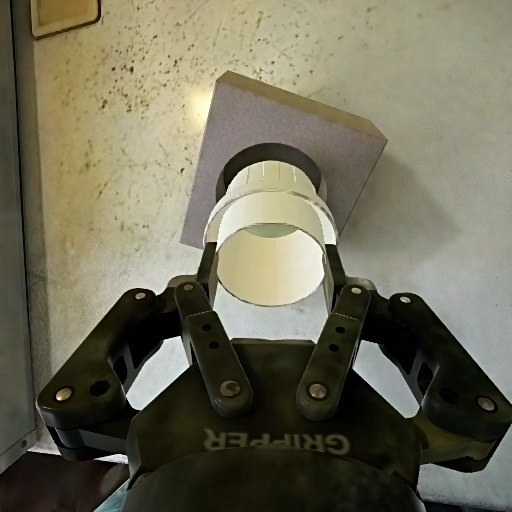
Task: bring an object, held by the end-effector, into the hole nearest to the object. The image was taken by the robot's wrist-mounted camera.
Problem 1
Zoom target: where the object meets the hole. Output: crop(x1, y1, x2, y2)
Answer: crop(150, 100, 370, 320)
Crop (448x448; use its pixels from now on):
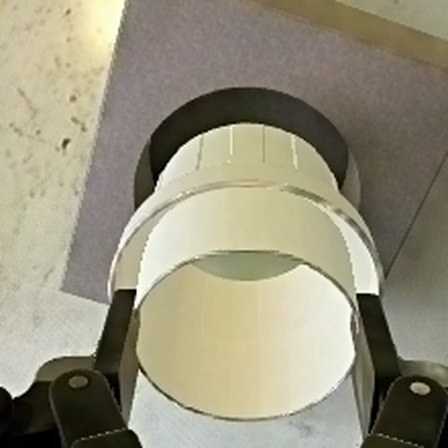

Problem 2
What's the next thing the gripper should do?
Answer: Swing the object's tail end 7.7° towards the camera, pivoting on its leading end. Then slide it straight in.

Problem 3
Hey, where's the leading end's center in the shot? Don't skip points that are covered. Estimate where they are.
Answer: (246, 206)

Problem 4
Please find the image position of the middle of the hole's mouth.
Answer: (245, 201)

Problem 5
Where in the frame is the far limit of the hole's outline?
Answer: (239, 297)

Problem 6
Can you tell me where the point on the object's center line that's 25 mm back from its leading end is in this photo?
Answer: (245, 252)

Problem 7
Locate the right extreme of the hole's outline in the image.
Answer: (359, 207)

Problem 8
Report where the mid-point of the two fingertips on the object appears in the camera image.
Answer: (244, 314)

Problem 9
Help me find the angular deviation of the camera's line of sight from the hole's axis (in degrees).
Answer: 23.5

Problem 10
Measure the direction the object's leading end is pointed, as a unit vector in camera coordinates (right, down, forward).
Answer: [0.04, -0.64, 0.76]

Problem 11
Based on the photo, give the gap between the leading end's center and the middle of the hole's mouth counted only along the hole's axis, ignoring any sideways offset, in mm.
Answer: 4.7

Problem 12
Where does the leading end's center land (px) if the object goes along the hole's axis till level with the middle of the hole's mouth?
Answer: (246, 200)
